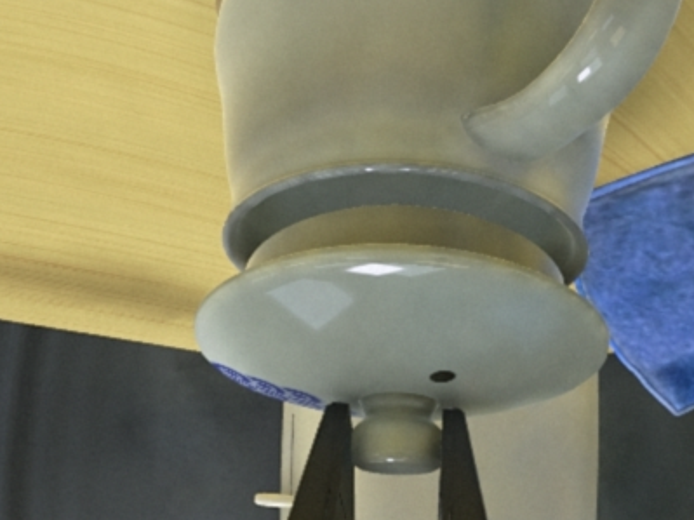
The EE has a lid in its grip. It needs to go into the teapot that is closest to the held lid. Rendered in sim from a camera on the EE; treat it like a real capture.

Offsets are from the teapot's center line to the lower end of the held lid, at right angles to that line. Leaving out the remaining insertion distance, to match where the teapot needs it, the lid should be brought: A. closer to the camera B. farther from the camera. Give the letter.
B
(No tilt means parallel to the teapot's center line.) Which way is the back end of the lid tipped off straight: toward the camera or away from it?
The back end is tipped toward the camera.
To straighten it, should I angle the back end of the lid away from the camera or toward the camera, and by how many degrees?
Away from the camera, 9 degrees
